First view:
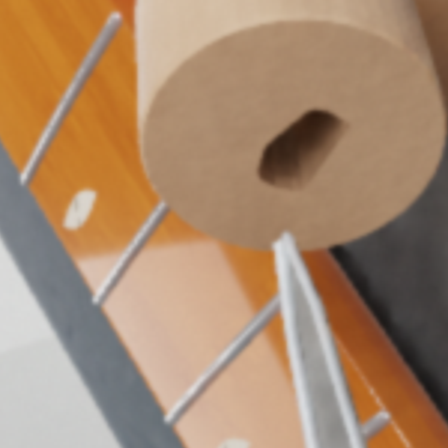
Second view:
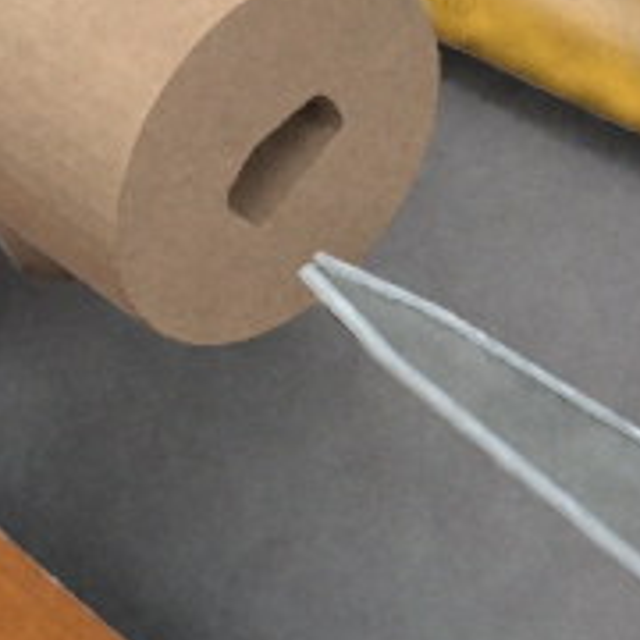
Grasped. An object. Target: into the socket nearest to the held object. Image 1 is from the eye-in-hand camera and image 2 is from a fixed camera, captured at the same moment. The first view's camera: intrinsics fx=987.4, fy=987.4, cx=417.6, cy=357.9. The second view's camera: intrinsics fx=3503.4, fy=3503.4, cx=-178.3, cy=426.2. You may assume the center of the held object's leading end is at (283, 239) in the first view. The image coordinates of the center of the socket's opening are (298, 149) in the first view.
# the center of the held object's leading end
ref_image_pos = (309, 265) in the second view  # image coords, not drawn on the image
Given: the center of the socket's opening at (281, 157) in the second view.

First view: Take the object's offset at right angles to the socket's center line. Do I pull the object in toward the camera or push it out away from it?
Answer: Pull it in toward the camera, 4.8 mm.

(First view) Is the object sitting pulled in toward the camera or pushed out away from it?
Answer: Pushed out away from the camera, 4.8 mm.

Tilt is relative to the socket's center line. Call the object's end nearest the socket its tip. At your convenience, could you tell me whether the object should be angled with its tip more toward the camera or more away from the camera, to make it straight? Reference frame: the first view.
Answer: Away

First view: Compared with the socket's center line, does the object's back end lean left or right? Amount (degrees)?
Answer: Right, 4 degrees

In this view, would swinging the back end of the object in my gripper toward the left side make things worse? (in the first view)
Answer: No

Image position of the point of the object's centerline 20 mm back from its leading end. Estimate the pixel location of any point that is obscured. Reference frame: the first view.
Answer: (318, 391)

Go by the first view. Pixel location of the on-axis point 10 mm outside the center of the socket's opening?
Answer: (308, 214)

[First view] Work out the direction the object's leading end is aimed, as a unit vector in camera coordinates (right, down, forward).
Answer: [-0.25, -0.82, 0.52]

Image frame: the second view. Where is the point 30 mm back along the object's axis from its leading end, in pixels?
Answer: (596, 469)

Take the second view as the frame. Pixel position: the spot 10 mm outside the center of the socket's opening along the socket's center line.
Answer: (366, 214)

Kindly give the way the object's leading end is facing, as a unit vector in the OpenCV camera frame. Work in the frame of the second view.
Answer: [-0.61, -0.52, 0.59]

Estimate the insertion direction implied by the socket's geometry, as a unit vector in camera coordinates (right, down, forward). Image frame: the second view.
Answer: [-0.57, -0.48, 0.66]

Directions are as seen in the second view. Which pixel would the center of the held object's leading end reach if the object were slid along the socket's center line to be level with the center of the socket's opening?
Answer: (236, 215)

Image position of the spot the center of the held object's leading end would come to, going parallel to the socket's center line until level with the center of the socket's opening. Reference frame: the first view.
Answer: (275, 184)

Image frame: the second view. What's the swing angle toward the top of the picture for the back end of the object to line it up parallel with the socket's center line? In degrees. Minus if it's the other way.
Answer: 1

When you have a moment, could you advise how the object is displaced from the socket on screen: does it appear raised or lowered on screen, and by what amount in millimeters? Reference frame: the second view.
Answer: Lowered, 5.7 mm

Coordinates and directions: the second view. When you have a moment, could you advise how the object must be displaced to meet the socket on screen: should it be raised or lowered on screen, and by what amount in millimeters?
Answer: Raised, 5.7 mm
